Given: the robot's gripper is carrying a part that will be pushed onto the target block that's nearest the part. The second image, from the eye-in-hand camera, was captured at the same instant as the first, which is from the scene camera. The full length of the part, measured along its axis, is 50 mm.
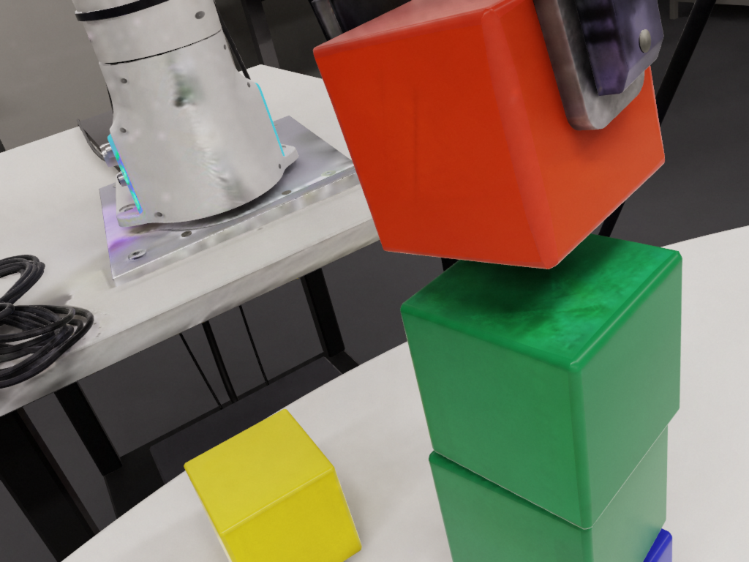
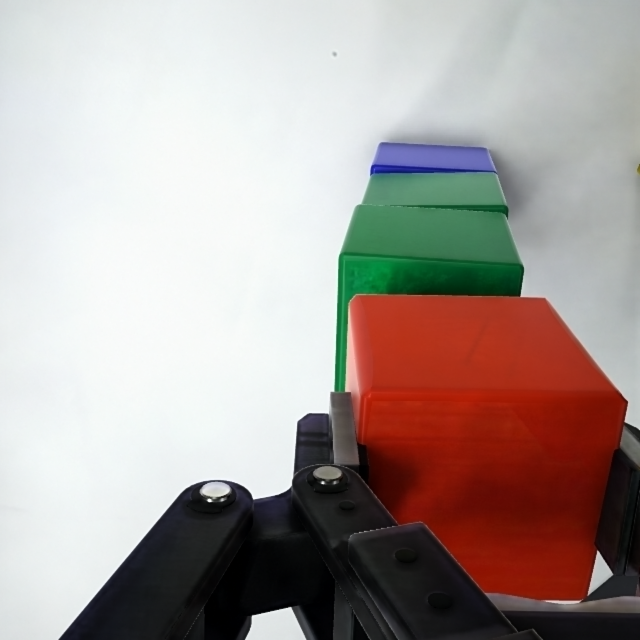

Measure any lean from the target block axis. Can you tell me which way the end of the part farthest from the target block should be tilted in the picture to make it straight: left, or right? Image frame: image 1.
Right
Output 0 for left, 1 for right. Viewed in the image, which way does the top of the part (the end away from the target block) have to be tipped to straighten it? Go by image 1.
1
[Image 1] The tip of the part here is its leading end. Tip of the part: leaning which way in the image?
Right
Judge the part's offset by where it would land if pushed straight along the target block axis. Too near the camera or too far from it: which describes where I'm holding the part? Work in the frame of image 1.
Too far from it.
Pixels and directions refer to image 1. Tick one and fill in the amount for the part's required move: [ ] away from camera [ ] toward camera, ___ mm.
Toward camera, 5 mm
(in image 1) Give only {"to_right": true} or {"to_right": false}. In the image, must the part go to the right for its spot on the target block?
{"to_right": true}
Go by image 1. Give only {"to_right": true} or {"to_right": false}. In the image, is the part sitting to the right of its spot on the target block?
{"to_right": false}
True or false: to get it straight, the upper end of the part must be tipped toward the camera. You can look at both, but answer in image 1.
True
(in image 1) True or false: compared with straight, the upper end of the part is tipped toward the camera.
False
